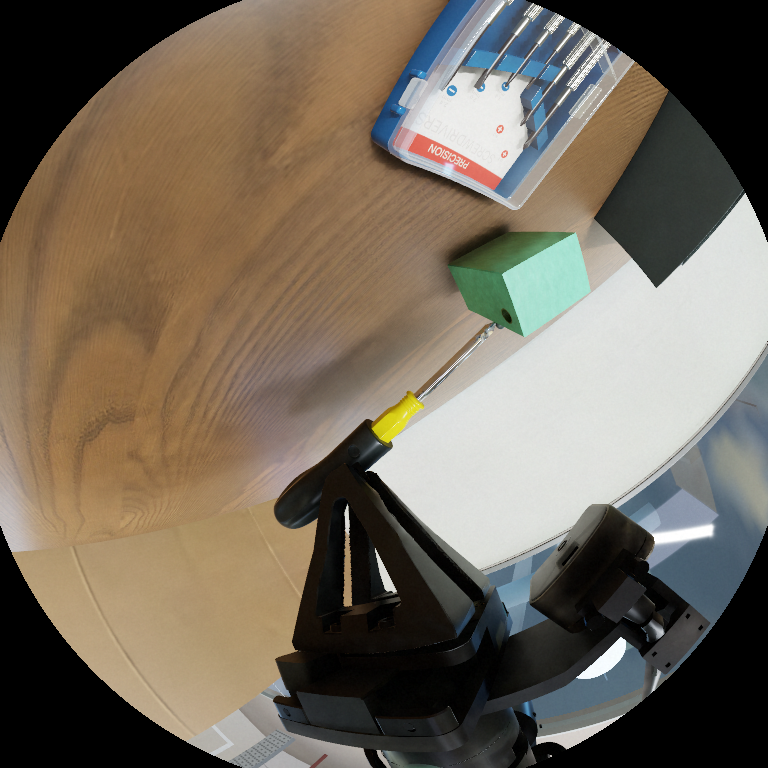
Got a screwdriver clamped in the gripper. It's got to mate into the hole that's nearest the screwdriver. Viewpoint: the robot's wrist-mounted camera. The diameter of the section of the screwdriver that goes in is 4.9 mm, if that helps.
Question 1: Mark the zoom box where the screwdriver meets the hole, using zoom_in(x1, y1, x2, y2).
zoom_in(420, 300, 520, 400)
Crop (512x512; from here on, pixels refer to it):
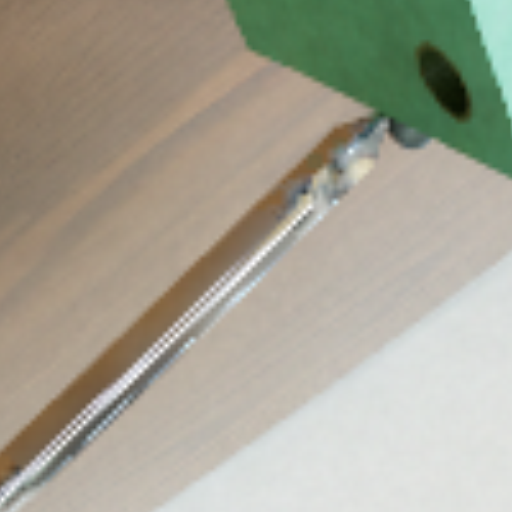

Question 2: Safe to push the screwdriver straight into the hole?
Not yet. Swing the screwdriver's back end 11.8° toward the top of the picture and 5.0° nearer to the camera, pivoting on its leading end. Then slide it straight in.

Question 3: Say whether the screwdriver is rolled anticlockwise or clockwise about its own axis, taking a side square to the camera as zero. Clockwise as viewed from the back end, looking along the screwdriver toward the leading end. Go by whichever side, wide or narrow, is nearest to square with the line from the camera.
Clockwise
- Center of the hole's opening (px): (444, 82)
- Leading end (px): (382, 117)
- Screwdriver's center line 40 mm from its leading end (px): (49, 442)
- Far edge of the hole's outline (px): (431, 90)
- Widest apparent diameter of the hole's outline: 78 px
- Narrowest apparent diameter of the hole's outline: 30 px
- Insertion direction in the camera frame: [0.84, -0.53, -0.09]
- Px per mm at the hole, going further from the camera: 4.5
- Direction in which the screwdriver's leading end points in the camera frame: [0.71, -0.69, -0.16]
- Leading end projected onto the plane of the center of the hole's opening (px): (442, 79)
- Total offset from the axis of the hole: 0 mm
